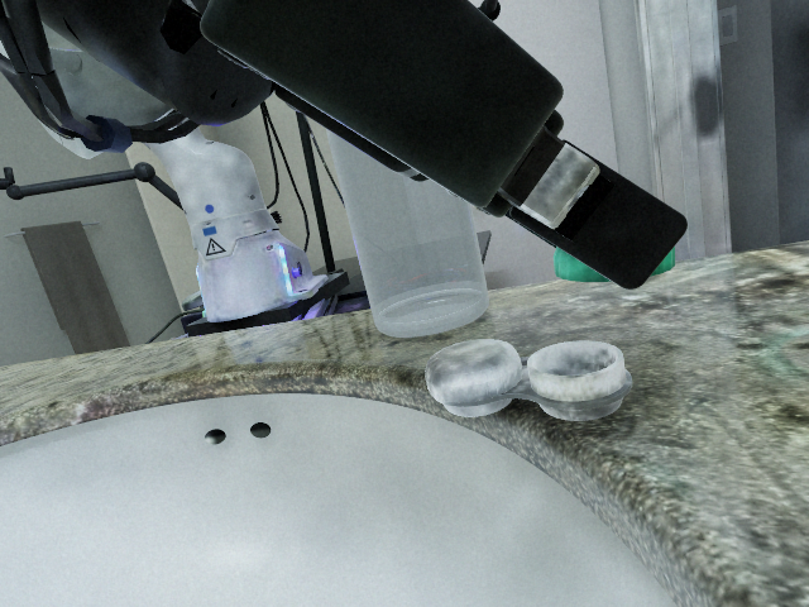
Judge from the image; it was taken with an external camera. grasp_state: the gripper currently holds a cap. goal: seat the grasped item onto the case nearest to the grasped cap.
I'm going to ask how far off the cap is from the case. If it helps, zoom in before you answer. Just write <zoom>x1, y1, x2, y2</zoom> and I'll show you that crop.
<zoom>420, 110, 790, 480</zoom>
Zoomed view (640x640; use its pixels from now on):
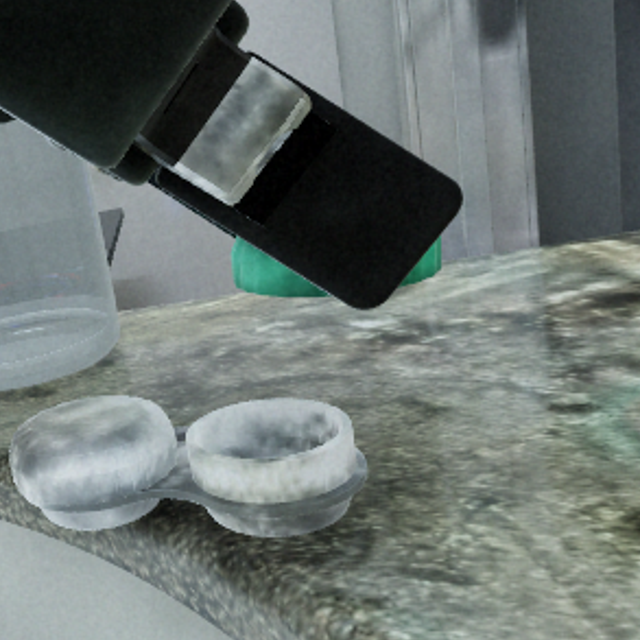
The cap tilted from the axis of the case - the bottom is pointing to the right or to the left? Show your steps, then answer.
Bottom at (332, 275)
10 mm back along its center line: (328, 216)
If it were straight, that would be at (325, 217)
The difference has a component of 3.8 px to the right
At about 6.63 px/mm, that's 3.8 / 6.63 = 0.6 mm
Its tail end leans asin(0.6 / 10) = 3° that way, so its bottom points to the left
Answer: Left
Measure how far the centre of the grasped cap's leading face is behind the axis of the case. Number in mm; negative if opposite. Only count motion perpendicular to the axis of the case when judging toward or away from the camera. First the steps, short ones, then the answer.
Bottom at (332, 275), case at (265, 427)
Gap along the axis ≈ 22.8 mm
Pushed straight on, it lands at (348, 400)
Its miss has a component of 19.8 px away from the viewer
Scale that way ≈ 2.22 px/mm
Offset = 19.8 / 2.22 = 8.9 mm
Answer: +8.9
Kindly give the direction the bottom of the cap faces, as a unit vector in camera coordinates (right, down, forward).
[0.16, 0.96, 0.23]
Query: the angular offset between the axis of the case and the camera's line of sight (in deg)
67°
